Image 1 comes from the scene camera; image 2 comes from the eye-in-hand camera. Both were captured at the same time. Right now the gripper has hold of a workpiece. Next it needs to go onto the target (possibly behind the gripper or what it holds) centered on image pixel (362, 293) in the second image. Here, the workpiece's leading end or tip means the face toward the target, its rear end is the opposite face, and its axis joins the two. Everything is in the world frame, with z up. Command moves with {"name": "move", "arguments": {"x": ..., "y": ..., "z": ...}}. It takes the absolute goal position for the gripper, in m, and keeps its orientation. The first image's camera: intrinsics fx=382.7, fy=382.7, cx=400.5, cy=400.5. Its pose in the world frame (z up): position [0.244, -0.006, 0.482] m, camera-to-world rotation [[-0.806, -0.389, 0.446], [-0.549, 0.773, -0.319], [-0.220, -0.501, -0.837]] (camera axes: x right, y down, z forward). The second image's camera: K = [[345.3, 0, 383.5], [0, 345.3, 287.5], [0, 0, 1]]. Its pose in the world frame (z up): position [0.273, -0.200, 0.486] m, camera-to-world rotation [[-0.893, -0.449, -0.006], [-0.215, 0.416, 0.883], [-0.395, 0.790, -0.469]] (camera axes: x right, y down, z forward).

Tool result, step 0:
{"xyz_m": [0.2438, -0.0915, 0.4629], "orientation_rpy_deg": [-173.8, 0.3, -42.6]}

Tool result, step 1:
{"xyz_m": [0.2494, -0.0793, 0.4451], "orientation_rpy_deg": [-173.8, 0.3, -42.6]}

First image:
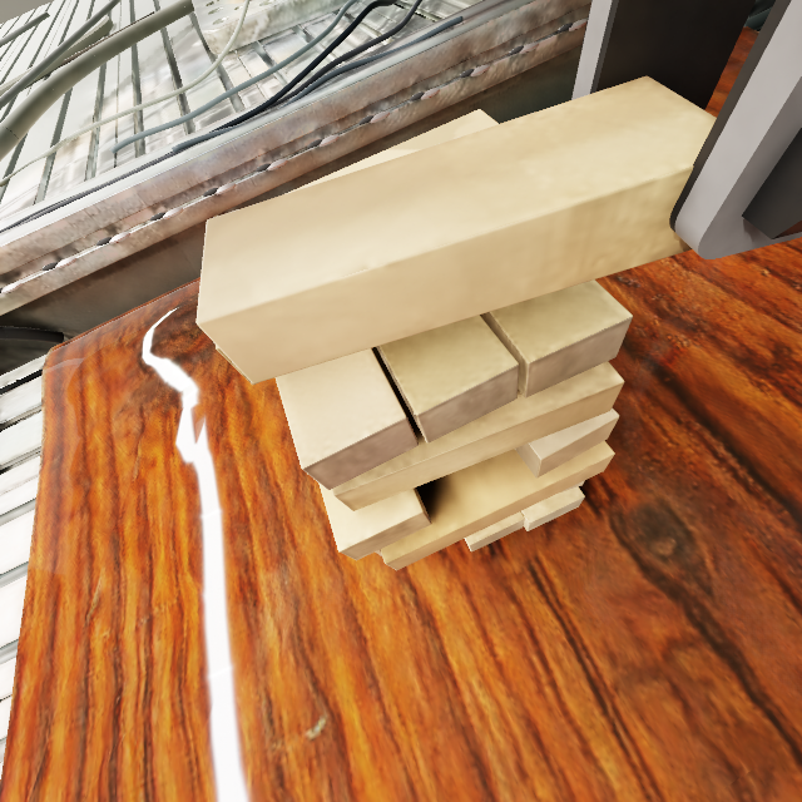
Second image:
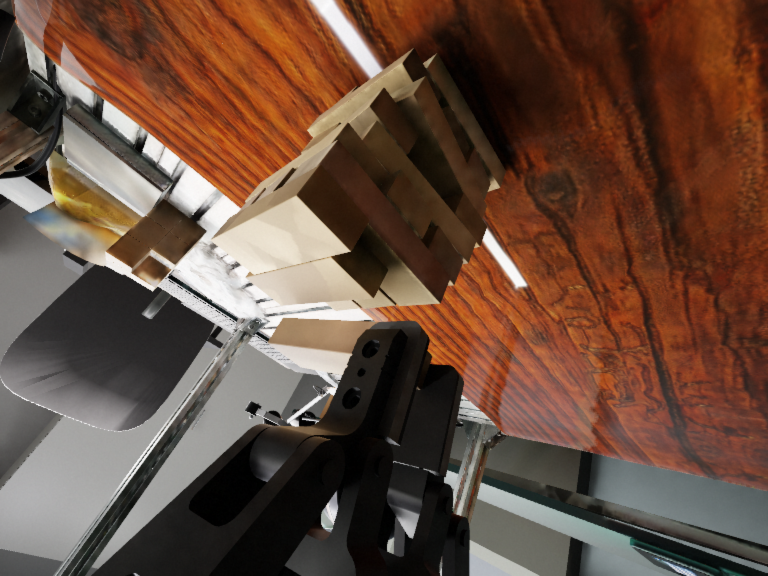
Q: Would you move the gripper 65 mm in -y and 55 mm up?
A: {"name": "move", "arguments": {"x": 0.2494, "y": -0.1443, "z": 0.5001}}
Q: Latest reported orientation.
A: [-173.8, 0.3, -42.6]
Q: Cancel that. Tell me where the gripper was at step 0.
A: [0.2438, -0.0915, 0.4629]
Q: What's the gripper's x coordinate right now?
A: 0.2494
